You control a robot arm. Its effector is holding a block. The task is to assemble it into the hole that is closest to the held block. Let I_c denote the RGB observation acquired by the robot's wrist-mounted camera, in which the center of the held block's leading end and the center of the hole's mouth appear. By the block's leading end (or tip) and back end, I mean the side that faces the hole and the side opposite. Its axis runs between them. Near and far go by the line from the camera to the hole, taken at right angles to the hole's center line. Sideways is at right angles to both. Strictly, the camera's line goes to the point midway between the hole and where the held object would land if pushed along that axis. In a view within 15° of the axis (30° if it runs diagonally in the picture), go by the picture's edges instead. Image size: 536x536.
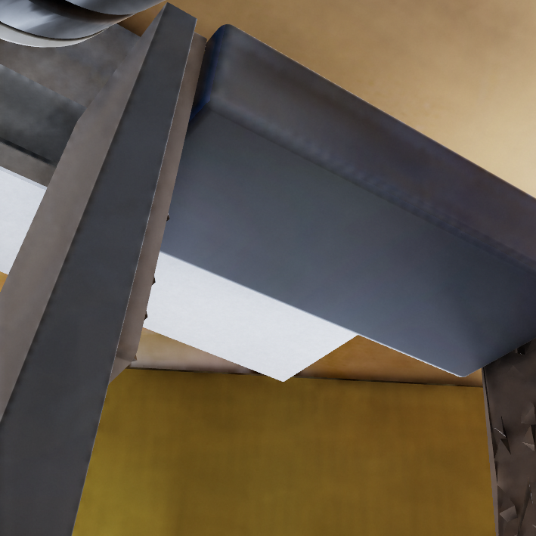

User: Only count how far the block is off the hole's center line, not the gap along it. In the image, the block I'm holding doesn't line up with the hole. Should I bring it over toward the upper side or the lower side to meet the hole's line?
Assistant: upper
